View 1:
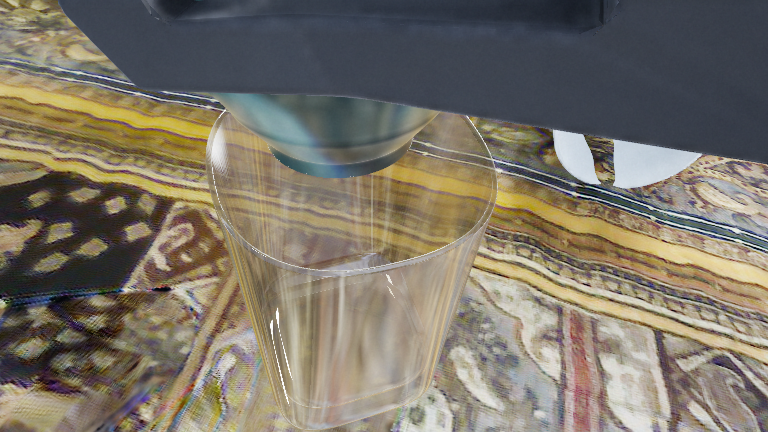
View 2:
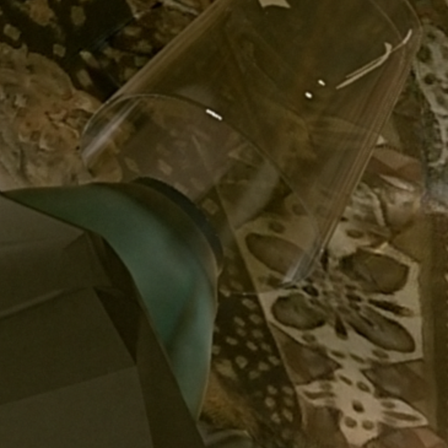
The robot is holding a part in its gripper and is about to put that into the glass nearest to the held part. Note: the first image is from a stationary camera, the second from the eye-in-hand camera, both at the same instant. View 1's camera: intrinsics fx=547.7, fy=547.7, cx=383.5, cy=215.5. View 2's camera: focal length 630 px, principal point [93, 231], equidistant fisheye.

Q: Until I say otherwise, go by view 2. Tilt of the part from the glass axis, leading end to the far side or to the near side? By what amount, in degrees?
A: 0.9 degrees to the far side

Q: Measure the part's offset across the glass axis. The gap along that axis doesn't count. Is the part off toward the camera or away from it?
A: away

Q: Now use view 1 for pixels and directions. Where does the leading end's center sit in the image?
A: [340, 132]

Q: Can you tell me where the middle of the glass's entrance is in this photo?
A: [352, 154]

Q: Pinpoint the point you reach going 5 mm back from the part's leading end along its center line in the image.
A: [339, 113]

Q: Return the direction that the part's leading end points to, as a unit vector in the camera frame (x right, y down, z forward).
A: [-0.01, 0.73, 0.68]

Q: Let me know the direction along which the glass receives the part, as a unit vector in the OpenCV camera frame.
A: [-0.07, 0.64, 0.77]

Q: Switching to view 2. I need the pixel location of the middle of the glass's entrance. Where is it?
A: [191, 204]

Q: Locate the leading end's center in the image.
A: [171, 230]

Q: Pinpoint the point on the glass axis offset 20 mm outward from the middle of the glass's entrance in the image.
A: [149, 261]

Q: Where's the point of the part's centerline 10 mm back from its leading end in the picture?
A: [146, 254]

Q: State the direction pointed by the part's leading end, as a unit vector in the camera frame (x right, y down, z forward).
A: [0.68, -0.60, 0.42]

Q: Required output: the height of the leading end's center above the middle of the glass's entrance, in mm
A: 7.8

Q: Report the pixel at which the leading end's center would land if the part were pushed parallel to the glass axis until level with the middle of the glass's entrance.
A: [186, 209]

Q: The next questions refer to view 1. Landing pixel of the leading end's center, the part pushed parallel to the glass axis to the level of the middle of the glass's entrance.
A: [340, 157]

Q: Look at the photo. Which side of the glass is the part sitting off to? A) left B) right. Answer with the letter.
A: A

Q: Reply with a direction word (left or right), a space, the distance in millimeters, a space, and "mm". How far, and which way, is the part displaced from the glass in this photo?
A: left 2.8 mm

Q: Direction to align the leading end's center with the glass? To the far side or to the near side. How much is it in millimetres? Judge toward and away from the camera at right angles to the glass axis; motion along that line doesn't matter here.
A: 1.4 mm to the far side

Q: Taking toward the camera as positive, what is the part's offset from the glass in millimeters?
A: 1.4 mm
